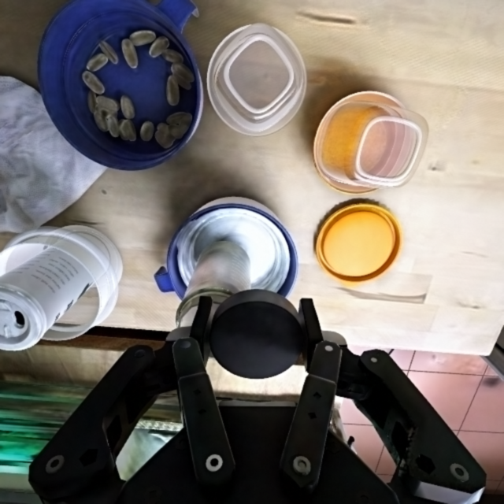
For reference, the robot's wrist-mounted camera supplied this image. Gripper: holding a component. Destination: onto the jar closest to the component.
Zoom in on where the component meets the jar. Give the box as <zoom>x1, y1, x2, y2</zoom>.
<zoom>120, 150, 400, 430</zoom>
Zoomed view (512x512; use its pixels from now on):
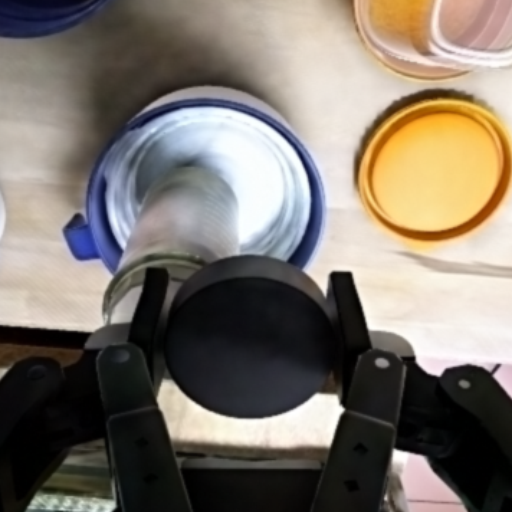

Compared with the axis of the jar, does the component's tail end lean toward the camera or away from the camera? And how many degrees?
0°

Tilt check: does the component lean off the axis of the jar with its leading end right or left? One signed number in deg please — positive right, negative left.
1

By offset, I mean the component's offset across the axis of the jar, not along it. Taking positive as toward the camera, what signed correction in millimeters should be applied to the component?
-16.1 mm

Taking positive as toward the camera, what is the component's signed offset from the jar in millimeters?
+16.1 mm
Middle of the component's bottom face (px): (249, 326)
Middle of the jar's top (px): (169, 332)
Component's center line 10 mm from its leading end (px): (249, 347)
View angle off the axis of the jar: 36°
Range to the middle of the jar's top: 20.9 cm
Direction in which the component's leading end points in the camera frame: [0.01, -0.37, 0.93]
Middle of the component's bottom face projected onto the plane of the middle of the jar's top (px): (248, 297)
